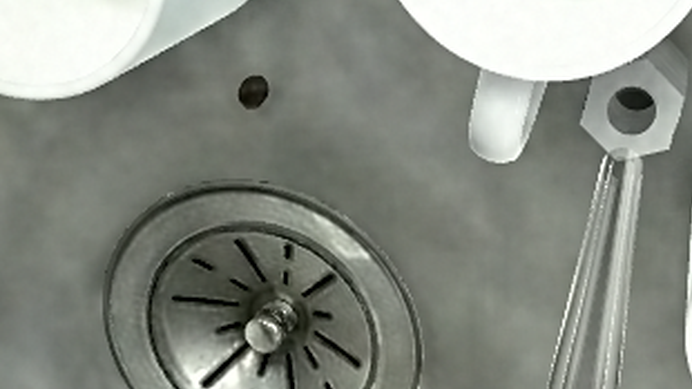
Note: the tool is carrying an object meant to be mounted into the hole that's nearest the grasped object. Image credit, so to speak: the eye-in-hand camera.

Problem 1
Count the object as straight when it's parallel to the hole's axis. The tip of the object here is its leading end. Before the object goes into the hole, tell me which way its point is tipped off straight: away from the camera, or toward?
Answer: Away

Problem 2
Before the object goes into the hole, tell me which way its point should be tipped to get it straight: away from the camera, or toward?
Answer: Toward

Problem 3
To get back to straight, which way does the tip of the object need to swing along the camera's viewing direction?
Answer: Toward the camera

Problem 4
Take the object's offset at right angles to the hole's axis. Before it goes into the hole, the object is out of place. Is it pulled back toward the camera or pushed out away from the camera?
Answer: Pushed out

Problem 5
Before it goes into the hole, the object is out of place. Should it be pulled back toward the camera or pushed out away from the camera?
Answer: Pulled back
